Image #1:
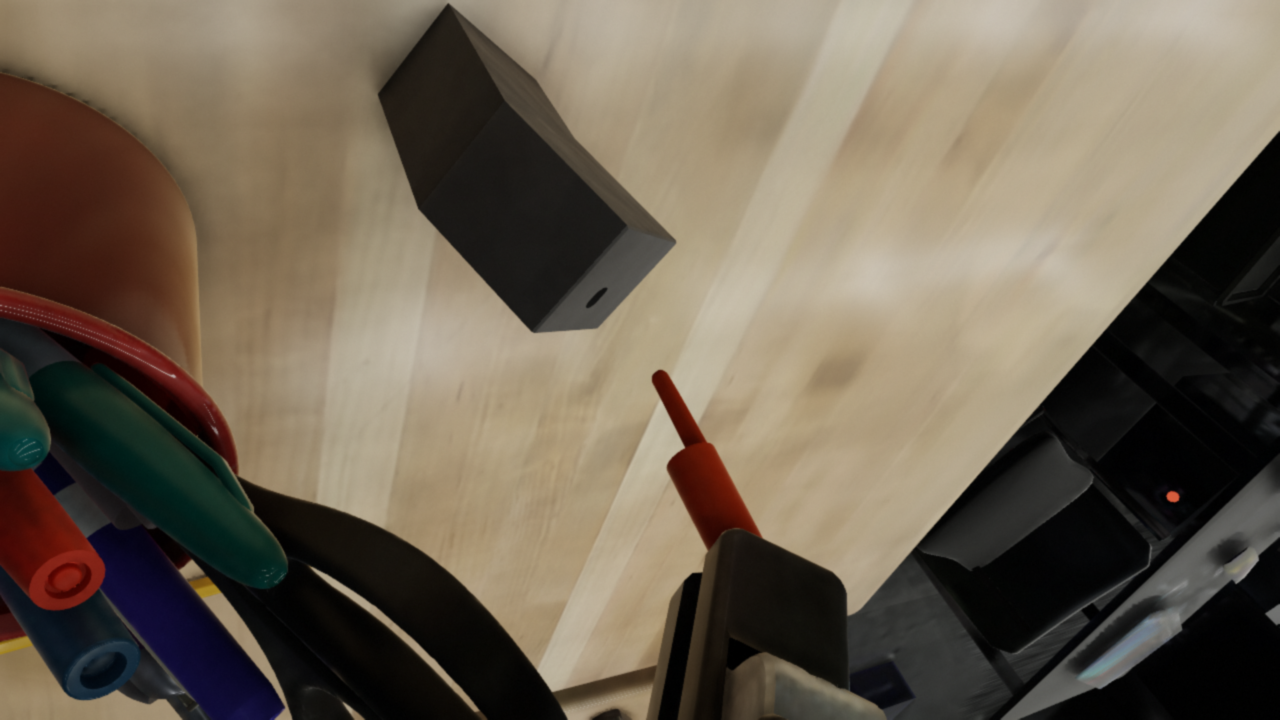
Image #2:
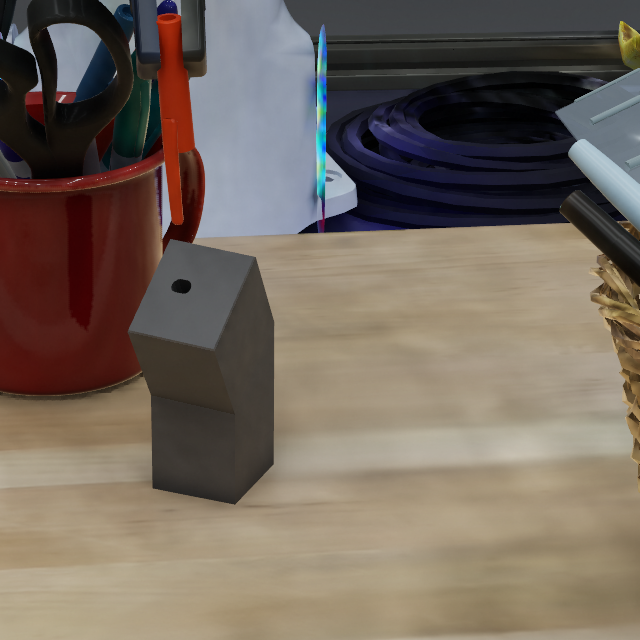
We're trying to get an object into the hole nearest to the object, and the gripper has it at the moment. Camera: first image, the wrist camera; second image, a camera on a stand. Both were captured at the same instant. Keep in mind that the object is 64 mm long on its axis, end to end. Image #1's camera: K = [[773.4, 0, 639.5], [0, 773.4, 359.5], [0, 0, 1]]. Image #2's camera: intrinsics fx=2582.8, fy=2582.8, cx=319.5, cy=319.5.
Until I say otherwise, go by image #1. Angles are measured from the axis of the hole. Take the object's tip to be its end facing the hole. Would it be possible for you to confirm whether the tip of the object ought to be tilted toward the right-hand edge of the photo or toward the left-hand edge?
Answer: It ought to be tilted toward the left-hand edge.
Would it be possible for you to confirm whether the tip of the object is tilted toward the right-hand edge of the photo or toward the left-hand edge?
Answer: It is tilted toward the right-hand edge.
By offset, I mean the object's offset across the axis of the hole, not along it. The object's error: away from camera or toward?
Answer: Toward the camera.
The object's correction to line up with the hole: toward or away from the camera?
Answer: Away
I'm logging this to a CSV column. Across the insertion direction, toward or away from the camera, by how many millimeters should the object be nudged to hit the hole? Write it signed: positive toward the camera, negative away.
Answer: -7
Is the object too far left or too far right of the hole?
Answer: left
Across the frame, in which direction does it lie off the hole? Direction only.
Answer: left
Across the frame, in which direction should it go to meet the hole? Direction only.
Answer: right
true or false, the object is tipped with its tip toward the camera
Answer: false
